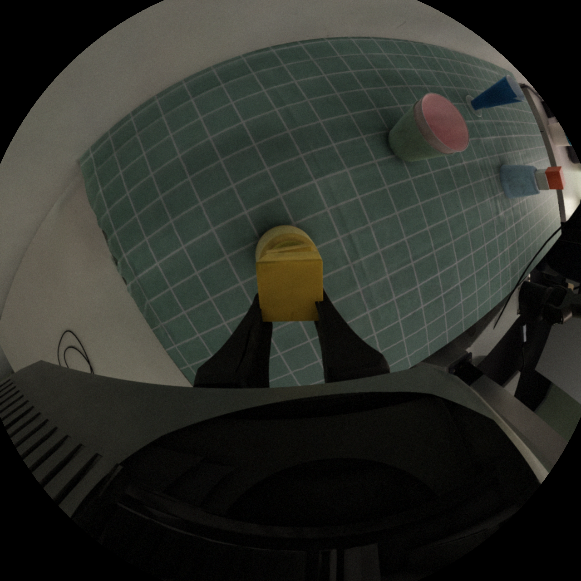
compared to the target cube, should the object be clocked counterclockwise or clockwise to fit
counterclockwise

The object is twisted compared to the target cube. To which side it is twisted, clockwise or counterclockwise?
Clockwise

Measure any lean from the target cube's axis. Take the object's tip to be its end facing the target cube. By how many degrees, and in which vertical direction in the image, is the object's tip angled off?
2° up

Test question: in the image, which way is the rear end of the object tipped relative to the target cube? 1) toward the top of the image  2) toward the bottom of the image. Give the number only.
2

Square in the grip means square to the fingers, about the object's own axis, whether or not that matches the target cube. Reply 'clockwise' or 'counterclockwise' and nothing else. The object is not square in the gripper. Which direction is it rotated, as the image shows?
clockwise

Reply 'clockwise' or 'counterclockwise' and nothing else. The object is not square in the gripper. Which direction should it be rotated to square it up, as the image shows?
counterclockwise

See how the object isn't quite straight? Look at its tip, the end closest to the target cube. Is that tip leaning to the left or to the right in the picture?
Right
